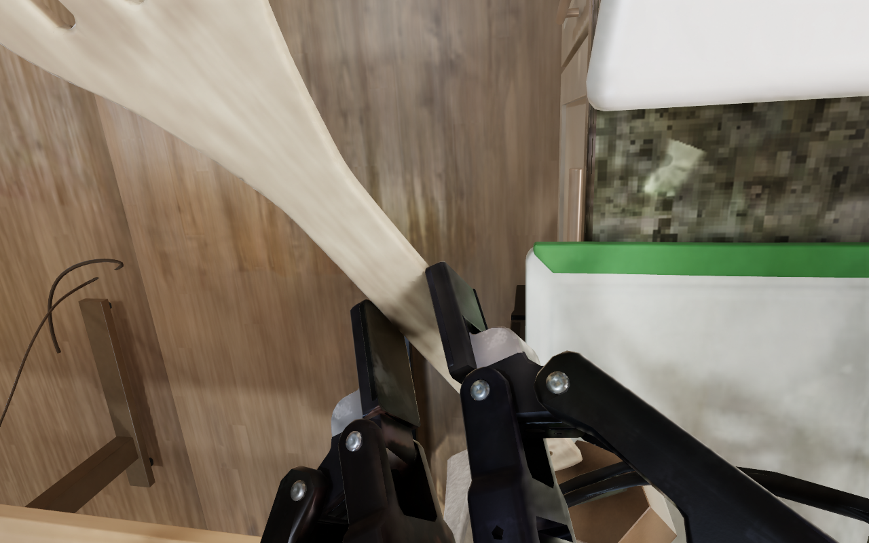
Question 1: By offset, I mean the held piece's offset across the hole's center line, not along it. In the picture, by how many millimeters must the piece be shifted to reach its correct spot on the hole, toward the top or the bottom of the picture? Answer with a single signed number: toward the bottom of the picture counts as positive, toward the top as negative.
+14.3 mm
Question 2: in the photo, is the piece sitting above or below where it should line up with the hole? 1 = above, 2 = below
1
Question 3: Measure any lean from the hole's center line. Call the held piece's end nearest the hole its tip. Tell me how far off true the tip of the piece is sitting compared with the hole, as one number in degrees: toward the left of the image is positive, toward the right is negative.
3°
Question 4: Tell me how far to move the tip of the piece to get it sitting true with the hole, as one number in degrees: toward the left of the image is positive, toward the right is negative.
-3°
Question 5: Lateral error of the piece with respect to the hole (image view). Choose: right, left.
Left
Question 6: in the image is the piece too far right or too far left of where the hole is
too far left
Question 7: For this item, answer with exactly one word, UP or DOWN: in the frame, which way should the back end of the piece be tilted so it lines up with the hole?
DOWN
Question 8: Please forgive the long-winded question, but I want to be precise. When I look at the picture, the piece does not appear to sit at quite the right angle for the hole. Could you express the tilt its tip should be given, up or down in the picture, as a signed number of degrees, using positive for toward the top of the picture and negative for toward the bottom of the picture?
+2°
